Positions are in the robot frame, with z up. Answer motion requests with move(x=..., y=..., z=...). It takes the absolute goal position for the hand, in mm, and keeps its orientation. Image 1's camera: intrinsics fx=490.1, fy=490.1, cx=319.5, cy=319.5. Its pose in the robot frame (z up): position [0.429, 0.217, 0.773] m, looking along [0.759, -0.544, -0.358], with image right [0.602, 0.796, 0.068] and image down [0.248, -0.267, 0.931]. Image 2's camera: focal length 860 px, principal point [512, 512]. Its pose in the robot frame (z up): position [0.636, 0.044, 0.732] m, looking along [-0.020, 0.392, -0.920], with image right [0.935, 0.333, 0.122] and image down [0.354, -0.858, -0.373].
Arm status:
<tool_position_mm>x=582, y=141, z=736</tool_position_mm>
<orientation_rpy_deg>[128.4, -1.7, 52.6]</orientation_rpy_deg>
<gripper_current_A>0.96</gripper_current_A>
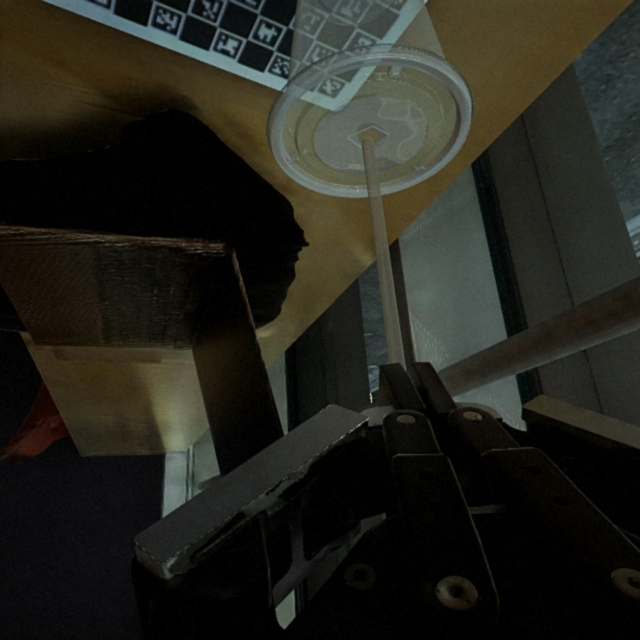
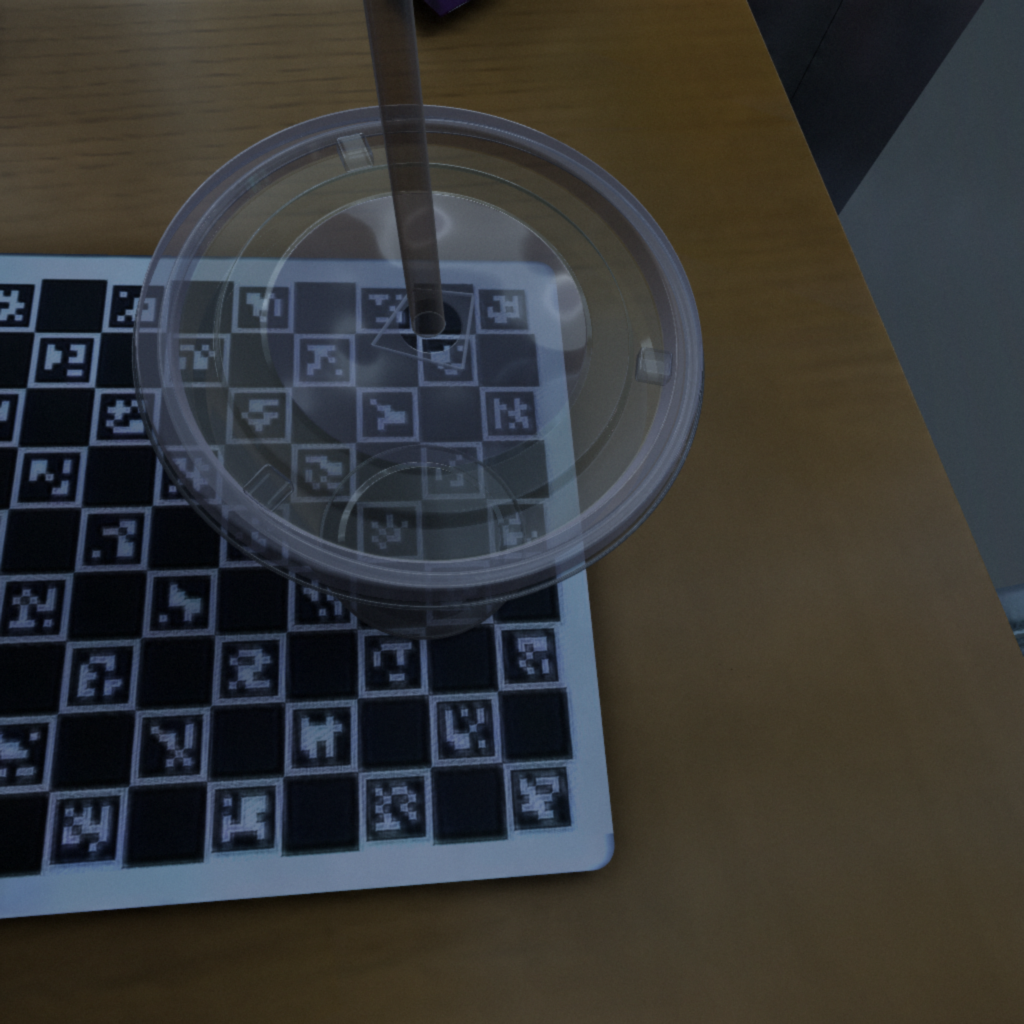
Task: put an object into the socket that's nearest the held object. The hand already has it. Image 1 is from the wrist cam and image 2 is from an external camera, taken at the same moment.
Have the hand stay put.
move(x=582, y=141, z=736)
